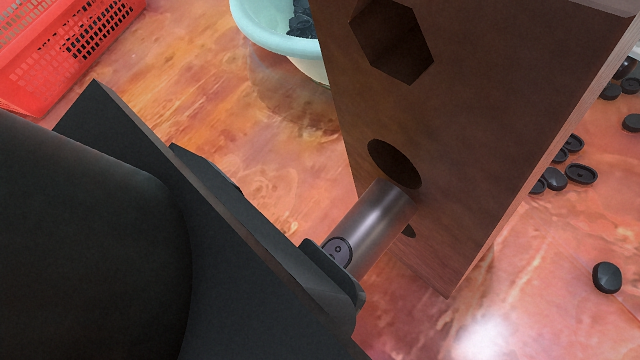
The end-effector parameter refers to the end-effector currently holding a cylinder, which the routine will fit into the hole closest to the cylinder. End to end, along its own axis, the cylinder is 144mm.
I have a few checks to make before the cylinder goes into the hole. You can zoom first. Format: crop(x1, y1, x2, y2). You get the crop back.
crop(250, 90, 460, 300)
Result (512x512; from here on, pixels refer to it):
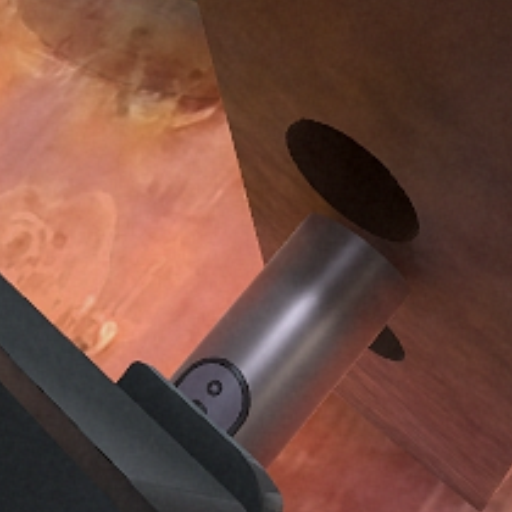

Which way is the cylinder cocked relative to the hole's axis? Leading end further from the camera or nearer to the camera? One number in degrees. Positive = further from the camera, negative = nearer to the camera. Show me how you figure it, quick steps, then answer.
If it were straight, the cylinder would be seen about 71° from end-on
It's seen about 77° from end-on
Its rear end leans 77 - 71 = 6° further from the camera, so its leading end points nearer to the camera
Answer: -6

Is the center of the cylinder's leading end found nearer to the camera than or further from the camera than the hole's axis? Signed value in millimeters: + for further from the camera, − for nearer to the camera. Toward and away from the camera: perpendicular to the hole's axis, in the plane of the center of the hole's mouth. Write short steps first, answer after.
Leading end at (358, 255), hole at (349, 182)
Gap along the axis ≈ 4.1 mm
Pushed straight in, it lands at (373, 238)
Its miss has a component of 26.9 px further from the camera
Scale that way ≈ 2.15 px/mm
Offset = 26.9 / 2.15 = 12.5 mm
Answer: 12.5

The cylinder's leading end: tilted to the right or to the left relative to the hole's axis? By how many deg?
left, 2 degrees

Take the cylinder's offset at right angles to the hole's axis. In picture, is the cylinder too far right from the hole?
Yes
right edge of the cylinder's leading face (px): (409, 296)
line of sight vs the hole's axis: 68 degrees
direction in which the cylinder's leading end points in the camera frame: [0.65, -0.75, 0.12]
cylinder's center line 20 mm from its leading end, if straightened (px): (284, 336)
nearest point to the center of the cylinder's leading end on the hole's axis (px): (333, 199)
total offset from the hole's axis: 15.7 mm
